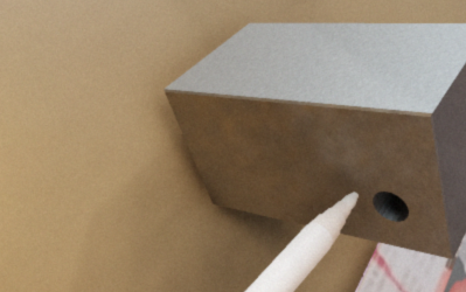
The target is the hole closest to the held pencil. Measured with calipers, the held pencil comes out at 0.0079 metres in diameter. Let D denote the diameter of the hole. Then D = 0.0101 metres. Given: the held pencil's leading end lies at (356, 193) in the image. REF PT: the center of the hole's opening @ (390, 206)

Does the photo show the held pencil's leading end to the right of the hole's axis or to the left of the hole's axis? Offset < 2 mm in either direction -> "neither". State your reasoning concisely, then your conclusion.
Leading end at (356, 193), hole at (390, 206)
Gap along the axis ≈ 2.1 mm
Pushed straight in, it lands at (359, 188)
Its miss has a component of 35.6 px left
Scale that way ≈ 3.86 px/mm
Offset = 35.6 / 3.86 = 9.2 mm
=> left
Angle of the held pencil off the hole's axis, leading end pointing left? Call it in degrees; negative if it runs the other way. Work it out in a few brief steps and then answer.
Leading end at (356, 193)
30 mm back along its center line: (287, 271)
If it were straight, that would be at (297, 277)
The difference has a component of 11.8 px left
At about 4.41 px/mm, that's 11.8 / 4.41 = 2.7 mm
Its rear end leans asin(2.7 / 30) = 5° that way, so its leading end points right
=> -5
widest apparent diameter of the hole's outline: 40 px
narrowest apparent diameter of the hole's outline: 25 px
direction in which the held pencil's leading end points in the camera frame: [0.57, -0.52, 0.63]
